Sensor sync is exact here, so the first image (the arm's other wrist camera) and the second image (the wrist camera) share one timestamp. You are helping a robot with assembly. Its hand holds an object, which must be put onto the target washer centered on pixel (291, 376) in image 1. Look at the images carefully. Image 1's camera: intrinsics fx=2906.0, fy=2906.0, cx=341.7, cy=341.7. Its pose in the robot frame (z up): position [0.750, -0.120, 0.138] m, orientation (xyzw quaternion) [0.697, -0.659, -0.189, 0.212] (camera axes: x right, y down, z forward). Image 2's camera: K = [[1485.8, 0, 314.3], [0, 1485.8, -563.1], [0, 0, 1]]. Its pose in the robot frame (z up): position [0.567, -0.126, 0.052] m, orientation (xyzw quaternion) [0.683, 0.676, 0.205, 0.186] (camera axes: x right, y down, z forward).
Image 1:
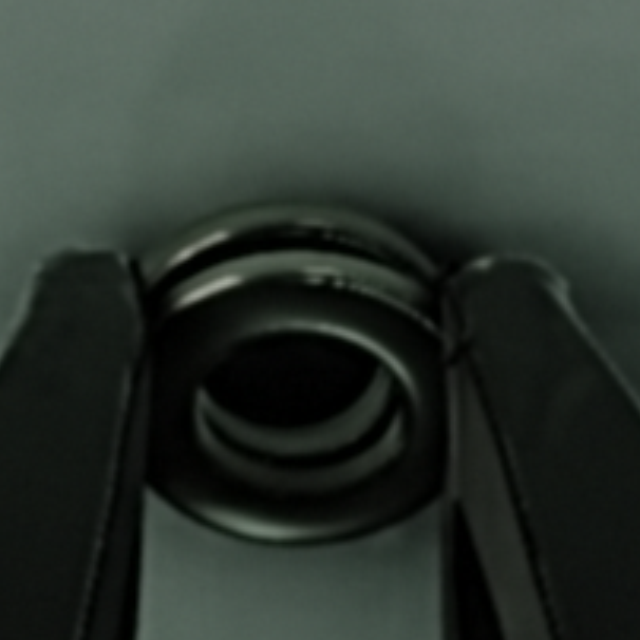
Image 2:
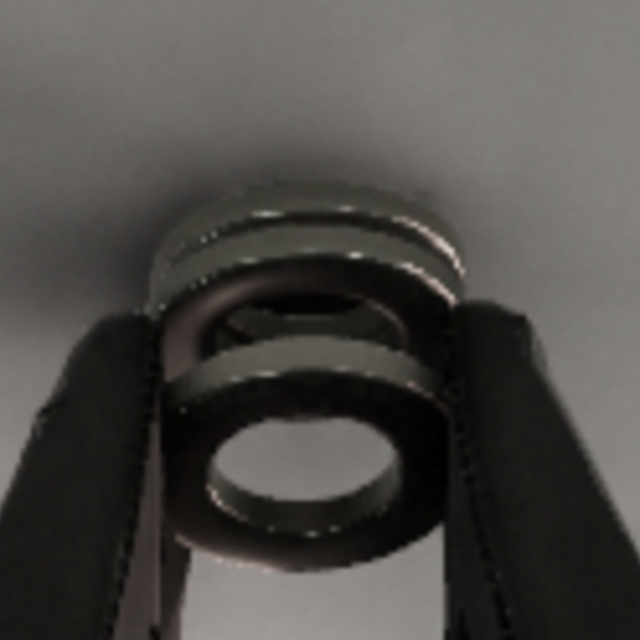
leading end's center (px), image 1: [298, 393]
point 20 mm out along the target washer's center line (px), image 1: [292, 602]
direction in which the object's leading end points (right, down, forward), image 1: [-0.01, -0.64, 0.77]
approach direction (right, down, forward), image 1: [-0.02, -0.55, 0.84]
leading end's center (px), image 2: [304, 442]
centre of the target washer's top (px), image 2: [306, 346]
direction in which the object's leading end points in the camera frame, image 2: [-0.03, -0.42, 0.90]
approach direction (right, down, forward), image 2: [-0.03, -0.53, 0.85]
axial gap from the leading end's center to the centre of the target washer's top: 4.4 mm
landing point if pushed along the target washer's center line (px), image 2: [302, 363]
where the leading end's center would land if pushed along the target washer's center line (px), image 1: [298, 347]
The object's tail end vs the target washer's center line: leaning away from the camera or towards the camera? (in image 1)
away
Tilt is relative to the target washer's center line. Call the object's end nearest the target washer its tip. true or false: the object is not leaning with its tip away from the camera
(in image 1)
true
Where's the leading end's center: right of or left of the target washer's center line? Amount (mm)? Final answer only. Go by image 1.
right, 0.4 mm
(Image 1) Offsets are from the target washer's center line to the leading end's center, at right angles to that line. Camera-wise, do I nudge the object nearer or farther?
farther
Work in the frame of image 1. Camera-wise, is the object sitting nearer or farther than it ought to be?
nearer
